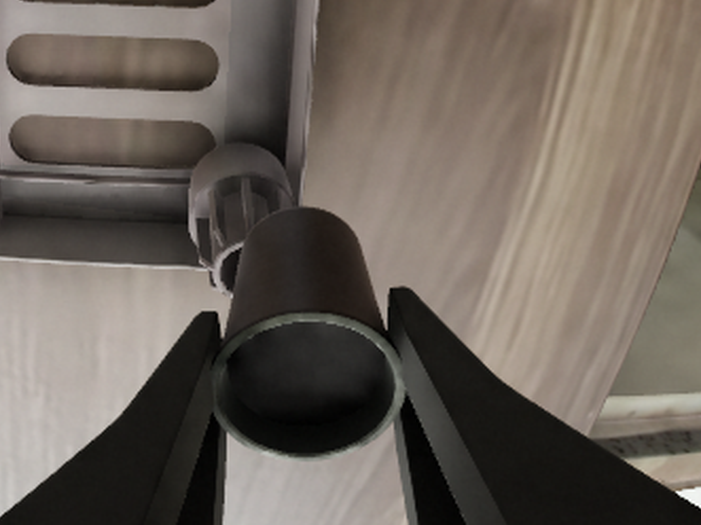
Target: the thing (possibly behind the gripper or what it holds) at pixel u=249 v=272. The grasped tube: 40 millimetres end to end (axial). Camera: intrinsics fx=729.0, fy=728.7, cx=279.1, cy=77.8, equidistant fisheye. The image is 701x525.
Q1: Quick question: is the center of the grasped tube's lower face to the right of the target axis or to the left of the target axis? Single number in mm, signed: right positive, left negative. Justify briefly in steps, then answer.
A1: Leading end at (301, 257), target at (249, 272)
Gap along the axis ≈ 3.9 mm
Pushed straight on, it lands at (298, 247)
Its miss has a component of 53.4 px right
Scale that way ≈ 5.21 px/mm
Offset = 53.4 / 5.21 = 10.2 mm
Final answer: 10.2
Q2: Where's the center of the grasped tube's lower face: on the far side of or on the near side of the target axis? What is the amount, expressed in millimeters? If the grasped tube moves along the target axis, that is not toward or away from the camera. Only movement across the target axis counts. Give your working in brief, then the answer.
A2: Leading end at (301, 257), target at (249, 272)
Gap along the axis ≈ 3.9 mm
Pushed straight on, it lands at (298, 247)
Its miss has a component of 13.9 px to the near side
Scale that way ≈ 4.49 px/mm
Offset = 13.9 / 4.49 = 3.1 mm
Final answer: 3.1 mm to the near side
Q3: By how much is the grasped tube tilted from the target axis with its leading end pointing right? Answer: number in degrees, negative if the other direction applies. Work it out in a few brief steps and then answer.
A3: Leading end at (301, 257)
30 mm back along its center line: (305, 352)
If it were straight, that would be at (327, 351)
The difference has a component of 21.8 px left
At about 6.66 px/mm, that's 21.8 / 6.66 = 3.3 mm
Its tail end leans asin(3.3 / 30) = 6° that way, so its leading end points right
Final answer: 6
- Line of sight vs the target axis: 30°
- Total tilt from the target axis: 6°
